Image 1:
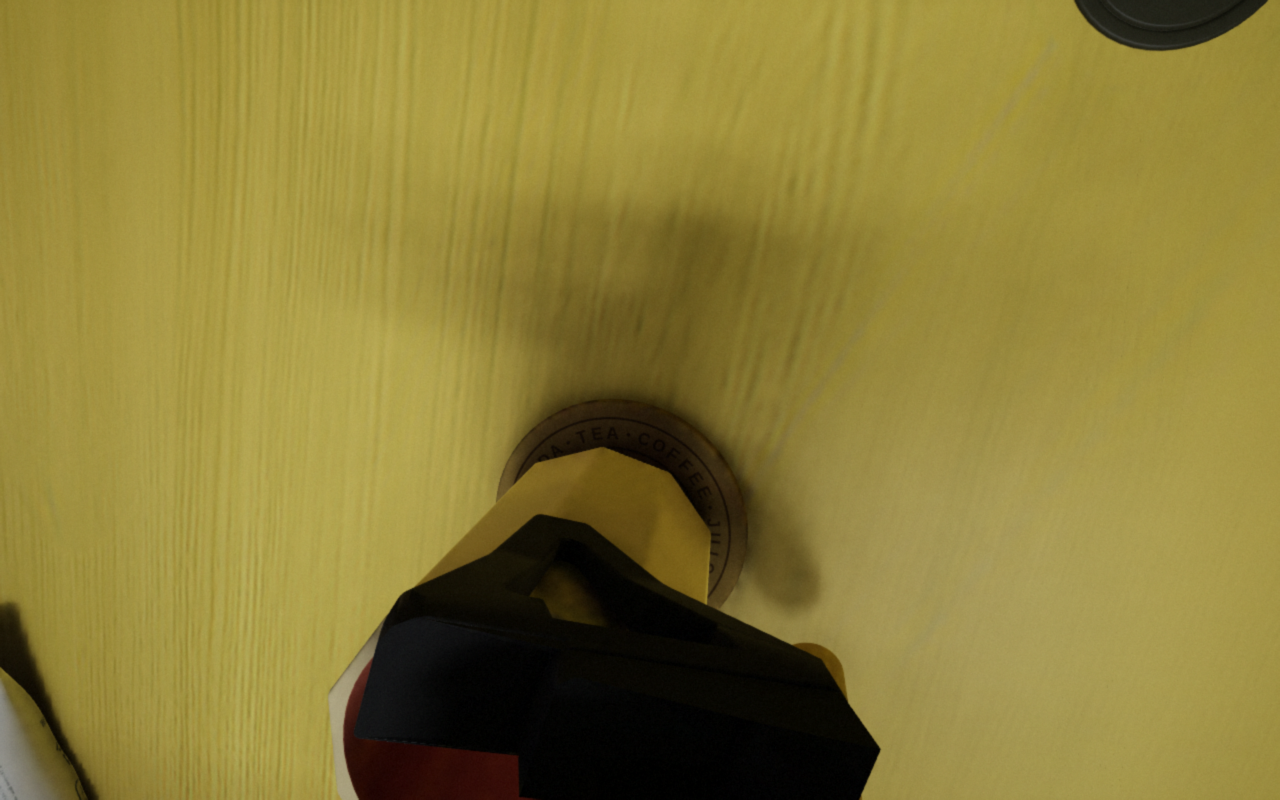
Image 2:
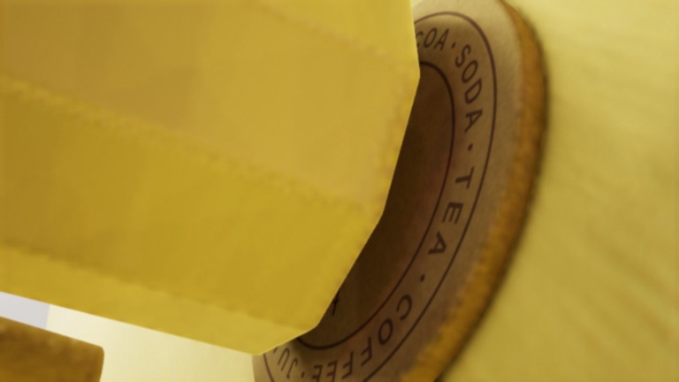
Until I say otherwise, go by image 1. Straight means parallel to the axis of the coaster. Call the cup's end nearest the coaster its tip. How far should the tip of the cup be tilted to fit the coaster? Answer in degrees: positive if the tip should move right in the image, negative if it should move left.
+4°
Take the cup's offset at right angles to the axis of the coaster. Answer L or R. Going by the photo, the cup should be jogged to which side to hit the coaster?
R
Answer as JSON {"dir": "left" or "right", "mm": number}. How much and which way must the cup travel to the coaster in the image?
{"dir": "right", "mm": 3}
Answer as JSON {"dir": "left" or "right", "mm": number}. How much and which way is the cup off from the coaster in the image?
{"dir": "left", "mm": 3}
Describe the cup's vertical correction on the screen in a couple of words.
Move it up
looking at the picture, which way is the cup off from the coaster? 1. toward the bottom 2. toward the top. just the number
1
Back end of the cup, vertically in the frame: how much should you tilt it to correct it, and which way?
2°, up
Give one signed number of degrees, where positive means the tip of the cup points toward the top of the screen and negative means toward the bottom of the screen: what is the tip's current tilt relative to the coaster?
2
